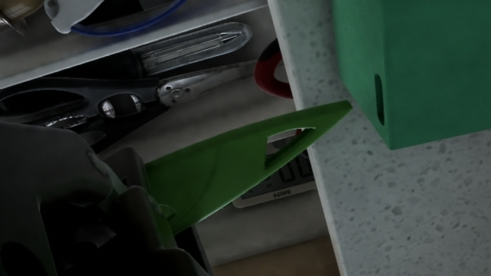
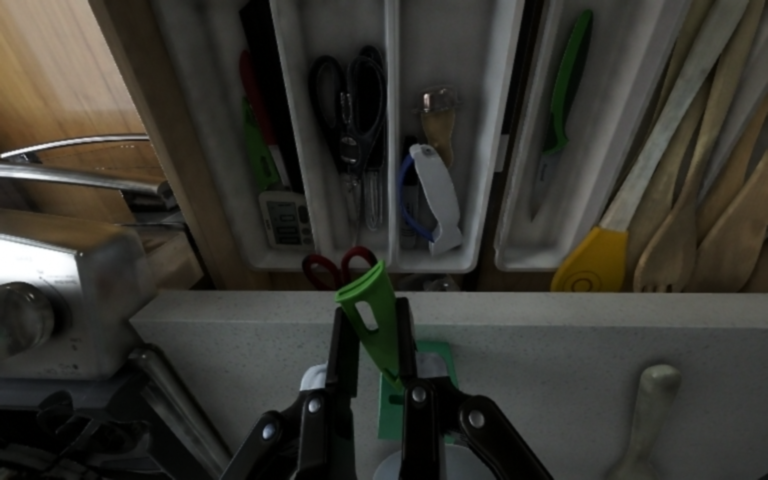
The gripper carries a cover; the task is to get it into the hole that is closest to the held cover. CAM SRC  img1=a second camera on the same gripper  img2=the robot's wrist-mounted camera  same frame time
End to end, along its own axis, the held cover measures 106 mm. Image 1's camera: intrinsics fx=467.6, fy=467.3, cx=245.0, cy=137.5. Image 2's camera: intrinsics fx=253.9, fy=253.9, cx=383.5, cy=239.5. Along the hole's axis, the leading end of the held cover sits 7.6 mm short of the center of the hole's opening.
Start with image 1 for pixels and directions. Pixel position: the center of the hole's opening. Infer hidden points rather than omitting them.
[379, 99]
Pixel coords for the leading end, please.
[350, 104]
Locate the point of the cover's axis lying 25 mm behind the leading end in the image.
[271, 142]
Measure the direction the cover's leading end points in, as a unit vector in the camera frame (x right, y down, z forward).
[0.89, -0.44, -0.09]
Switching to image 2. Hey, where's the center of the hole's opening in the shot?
[400, 399]
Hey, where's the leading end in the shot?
[399, 389]
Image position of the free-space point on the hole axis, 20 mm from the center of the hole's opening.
[402, 382]
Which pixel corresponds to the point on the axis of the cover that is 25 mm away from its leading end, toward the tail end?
[393, 368]
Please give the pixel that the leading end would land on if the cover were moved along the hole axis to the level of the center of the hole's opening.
[398, 396]
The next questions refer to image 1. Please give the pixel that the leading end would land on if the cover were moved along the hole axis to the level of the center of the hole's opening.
[376, 98]
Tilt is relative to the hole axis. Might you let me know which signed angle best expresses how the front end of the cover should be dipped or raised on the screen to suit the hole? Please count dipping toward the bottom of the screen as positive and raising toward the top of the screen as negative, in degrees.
+13.8°
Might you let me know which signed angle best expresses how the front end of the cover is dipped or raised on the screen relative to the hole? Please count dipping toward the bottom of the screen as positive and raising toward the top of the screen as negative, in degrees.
-13.8°
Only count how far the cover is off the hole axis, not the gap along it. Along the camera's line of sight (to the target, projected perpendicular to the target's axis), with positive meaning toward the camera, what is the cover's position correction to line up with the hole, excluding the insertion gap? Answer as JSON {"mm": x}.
{"mm": 2.6}
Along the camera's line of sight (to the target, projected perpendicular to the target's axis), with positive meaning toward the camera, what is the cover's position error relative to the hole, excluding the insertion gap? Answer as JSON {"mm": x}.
{"mm": -2.6}
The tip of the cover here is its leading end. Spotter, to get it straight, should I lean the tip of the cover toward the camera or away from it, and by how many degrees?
Away from the camera, 3.1°
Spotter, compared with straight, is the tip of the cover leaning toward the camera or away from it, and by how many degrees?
Toward the camera, 3.1°
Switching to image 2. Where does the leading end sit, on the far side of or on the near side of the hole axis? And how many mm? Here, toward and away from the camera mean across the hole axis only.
2.4 mm to the far side
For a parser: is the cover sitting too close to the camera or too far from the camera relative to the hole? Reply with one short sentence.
It is too far from the camera.
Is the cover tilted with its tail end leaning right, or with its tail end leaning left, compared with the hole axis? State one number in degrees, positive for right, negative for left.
-12.8
